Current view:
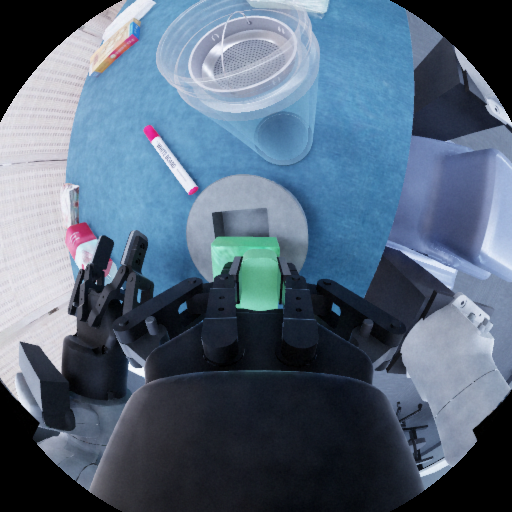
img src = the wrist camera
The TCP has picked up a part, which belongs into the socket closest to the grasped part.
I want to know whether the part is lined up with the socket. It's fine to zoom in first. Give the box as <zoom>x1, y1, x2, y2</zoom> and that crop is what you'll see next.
<zoom>180, 210, 350, 380</zoom>
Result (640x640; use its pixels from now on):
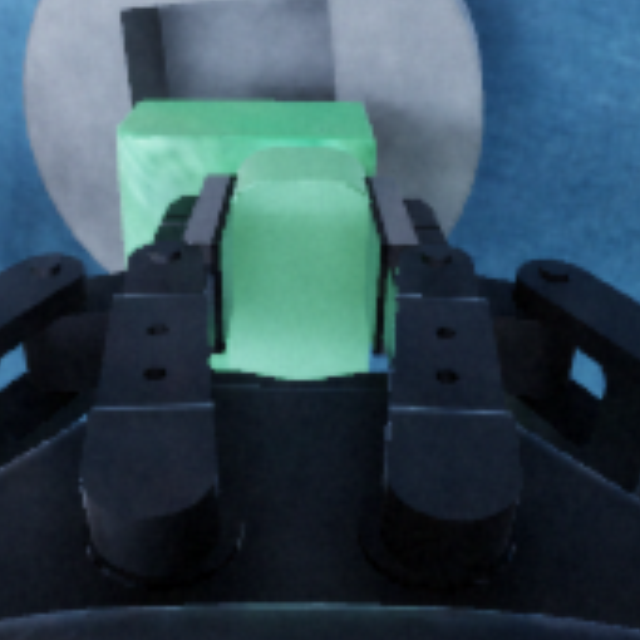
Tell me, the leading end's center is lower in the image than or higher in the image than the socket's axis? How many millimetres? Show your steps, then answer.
Leading end at (251, 214), socket at (231, 116)
Gap along the axis ≈ 12.0 mm
Pushed straight in, it lands at (263, 199)
Its miss has a component of 81.6 px down in the image
Scale that way ≈ 3.34 px/mm
Offset = 81.6 / 3.34 = 24.4 mm
Answer: Lower, 24.4 mm
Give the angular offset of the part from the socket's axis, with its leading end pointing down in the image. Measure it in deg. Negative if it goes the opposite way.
0
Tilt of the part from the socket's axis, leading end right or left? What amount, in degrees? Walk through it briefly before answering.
Leading end at (251, 214)
50 mm back along its center line: (236, 299)
If it were straight, that would be at (185, 294)
The difference has a component of 48.8 px right
At about 4.42 px/mm, that's 48.8 / 4.42 = 11.0 mm
Its tail end leans asin(11.0 / 50) = 13° that way, so its leading end points left
Answer: Left, 13°
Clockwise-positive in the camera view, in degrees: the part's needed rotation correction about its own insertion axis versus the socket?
-6°
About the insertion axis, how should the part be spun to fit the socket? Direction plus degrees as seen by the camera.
CCW 6°
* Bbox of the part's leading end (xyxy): [137, 99, 364, 317]
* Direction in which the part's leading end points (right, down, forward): [0.02, -0.31, 0.95]
